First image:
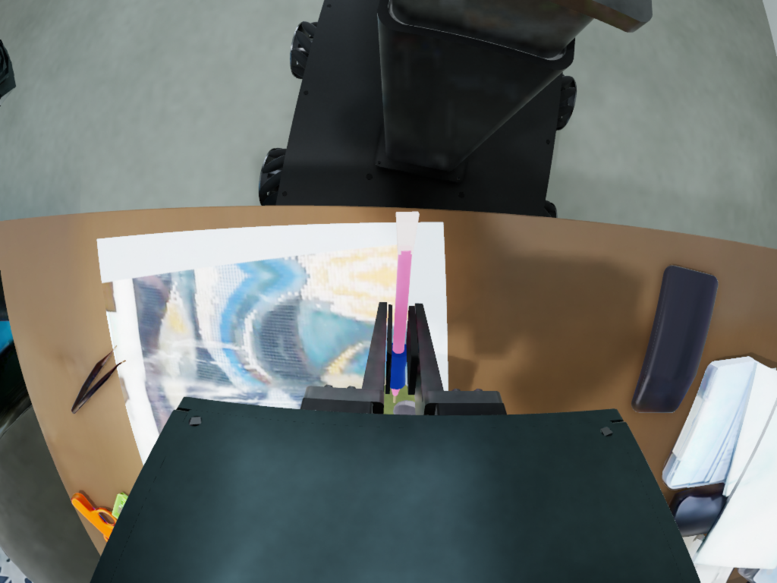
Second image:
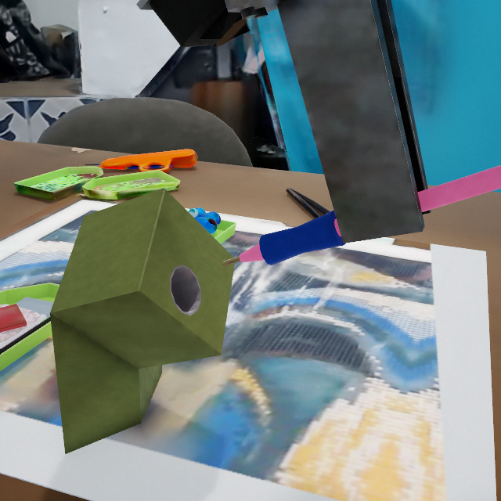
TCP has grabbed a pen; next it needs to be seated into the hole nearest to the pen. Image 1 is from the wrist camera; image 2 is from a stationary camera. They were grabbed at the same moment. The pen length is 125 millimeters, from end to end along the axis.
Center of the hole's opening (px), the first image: [407, 411]
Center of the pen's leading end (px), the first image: [394, 401]
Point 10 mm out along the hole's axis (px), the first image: [408, 401]
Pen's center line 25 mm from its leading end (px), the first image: [396, 375]
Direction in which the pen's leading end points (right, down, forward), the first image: [-0.03, 0.80, 0.60]
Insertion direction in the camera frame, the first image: [-0.03, 0.83, 0.56]
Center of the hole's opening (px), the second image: [186, 289]
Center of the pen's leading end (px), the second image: [223, 263]
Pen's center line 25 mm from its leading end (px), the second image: [282, 245]
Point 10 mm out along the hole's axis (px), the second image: [208, 284]
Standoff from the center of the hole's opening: 13.4 mm
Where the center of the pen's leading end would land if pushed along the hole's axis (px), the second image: [193, 271]
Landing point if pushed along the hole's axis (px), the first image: [393, 415]
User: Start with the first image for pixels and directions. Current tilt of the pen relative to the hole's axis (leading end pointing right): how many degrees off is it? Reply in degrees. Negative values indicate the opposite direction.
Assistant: 0
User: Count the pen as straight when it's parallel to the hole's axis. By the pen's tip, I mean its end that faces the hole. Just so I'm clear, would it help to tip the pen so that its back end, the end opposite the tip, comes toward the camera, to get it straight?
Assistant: No
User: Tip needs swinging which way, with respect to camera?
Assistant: Toward the camera.
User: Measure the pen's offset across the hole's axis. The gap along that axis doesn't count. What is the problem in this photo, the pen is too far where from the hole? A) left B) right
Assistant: A
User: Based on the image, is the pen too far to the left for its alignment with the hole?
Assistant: Yes
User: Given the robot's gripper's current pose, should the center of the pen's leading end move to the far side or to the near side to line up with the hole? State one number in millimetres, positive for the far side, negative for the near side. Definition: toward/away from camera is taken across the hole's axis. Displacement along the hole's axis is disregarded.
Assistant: 4.3
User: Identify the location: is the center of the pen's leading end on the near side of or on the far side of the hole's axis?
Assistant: Near side
